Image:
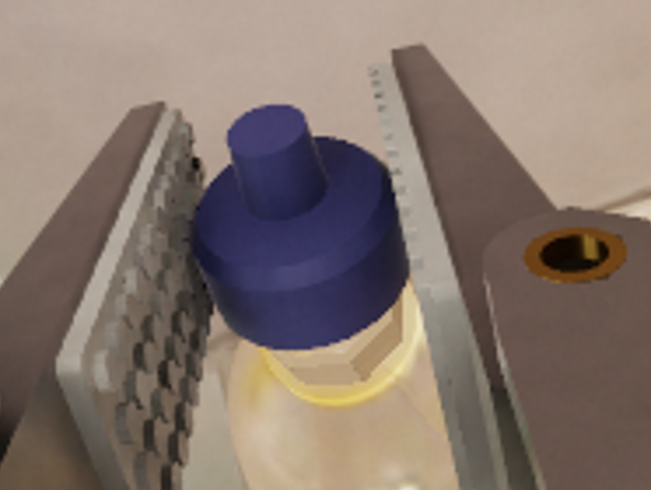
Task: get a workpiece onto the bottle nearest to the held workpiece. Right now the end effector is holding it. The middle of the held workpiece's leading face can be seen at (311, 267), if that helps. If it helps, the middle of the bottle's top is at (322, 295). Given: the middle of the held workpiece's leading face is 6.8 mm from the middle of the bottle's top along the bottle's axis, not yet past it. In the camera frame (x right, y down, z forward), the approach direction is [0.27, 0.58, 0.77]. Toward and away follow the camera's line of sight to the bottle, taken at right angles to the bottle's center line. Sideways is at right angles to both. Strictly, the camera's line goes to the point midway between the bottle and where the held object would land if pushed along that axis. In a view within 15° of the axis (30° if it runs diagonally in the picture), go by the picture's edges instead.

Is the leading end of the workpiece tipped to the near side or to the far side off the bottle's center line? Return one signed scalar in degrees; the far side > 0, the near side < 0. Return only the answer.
-13

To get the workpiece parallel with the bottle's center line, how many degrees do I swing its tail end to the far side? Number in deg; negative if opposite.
-13

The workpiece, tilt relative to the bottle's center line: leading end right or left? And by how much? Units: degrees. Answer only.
9° left

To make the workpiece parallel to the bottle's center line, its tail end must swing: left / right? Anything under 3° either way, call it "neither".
Left
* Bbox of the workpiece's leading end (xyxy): [213, 197, 412, 351]
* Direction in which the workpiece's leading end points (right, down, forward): [0.22, 0.78, 0.59]
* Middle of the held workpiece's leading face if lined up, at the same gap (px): (308, 272)
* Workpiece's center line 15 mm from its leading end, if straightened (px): (273, 205)
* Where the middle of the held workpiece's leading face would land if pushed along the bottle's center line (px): (326, 291)
